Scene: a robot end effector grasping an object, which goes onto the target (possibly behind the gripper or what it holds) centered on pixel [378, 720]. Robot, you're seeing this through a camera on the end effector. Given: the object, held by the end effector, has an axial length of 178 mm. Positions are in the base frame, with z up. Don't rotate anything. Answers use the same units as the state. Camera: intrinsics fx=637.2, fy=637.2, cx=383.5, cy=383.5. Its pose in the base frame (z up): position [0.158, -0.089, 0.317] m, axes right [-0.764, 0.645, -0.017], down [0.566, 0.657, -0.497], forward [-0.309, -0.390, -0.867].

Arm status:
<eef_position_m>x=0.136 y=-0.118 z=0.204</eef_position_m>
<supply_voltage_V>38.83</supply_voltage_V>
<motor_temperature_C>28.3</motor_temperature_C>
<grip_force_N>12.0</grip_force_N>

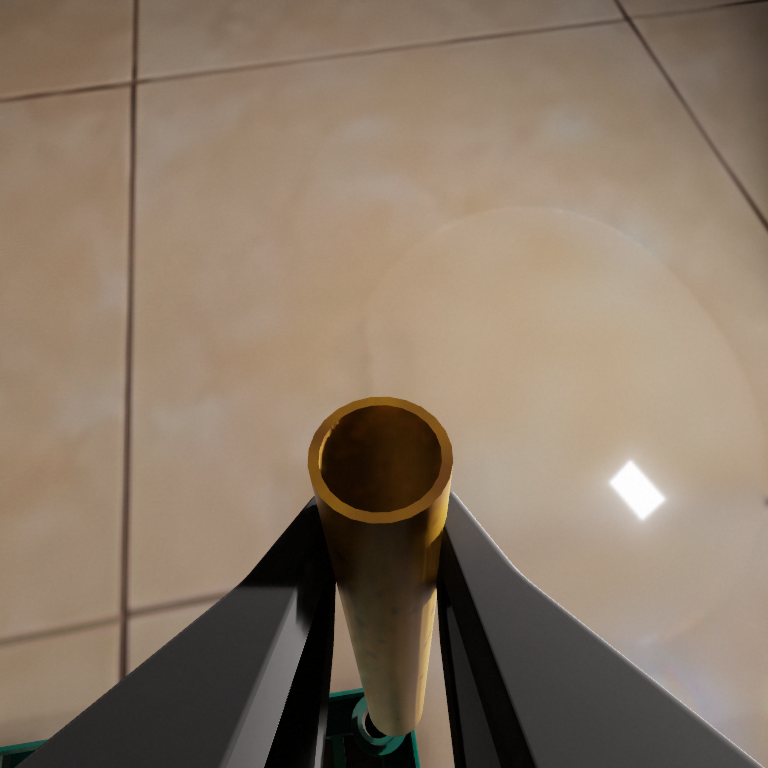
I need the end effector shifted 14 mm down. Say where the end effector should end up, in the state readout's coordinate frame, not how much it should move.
x=0.136 y=-0.118 z=0.190
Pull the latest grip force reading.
12.0 N
